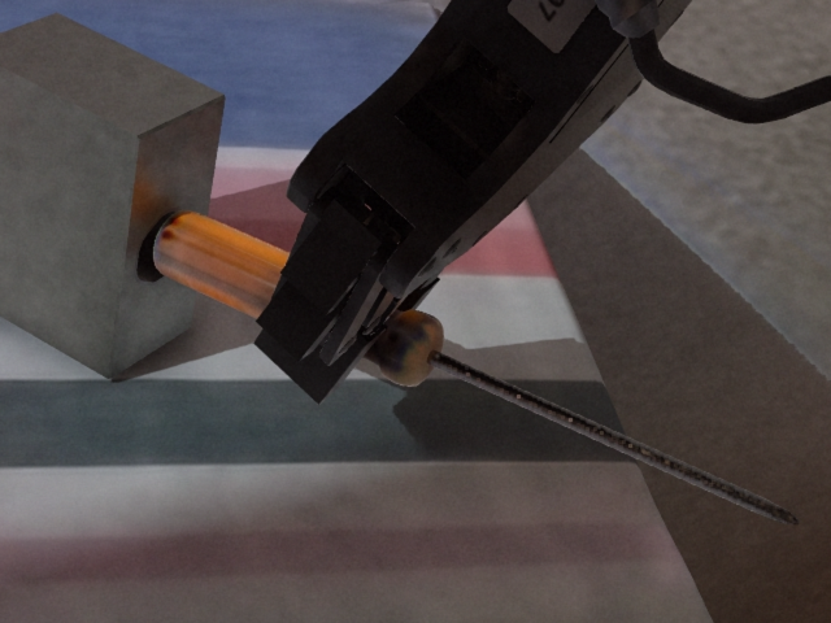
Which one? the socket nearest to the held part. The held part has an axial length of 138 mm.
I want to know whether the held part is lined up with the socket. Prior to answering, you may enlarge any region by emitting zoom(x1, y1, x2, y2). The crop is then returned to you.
zoom(130, 160, 320, 350)
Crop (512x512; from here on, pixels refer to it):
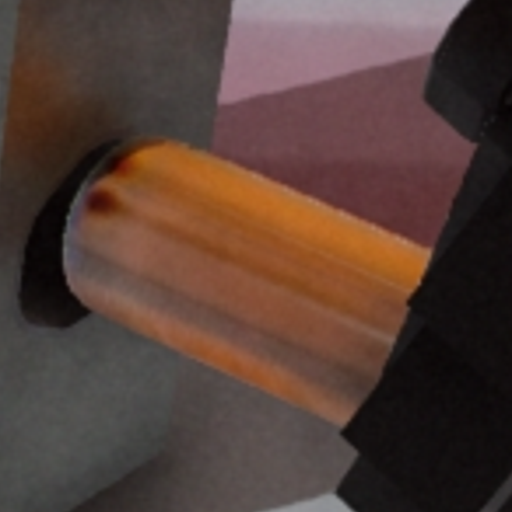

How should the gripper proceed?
Swing the held part's back end 3° toward the bottom of the picture, pivoting on its leading end. Move the held part 2.2 mm toward the bottom of the picture and 1.8 mm to the far side. Then push it straight in.

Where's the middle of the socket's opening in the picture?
(88, 235)

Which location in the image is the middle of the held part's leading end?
(101, 209)

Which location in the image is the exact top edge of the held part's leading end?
(137, 133)

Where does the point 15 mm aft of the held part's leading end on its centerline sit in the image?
(261, 281)

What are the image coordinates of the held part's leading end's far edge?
(139, 230)

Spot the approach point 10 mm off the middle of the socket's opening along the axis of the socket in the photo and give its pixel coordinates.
(191, 290)

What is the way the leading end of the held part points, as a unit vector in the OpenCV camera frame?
[-0.85, -0.37, 0.37]

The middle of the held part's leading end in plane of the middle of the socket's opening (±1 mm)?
yes

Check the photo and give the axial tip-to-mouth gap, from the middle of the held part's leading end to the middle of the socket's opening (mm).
0.9

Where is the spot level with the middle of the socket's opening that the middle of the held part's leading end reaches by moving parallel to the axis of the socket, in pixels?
(91, 204)

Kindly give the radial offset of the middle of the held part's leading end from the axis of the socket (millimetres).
2.8
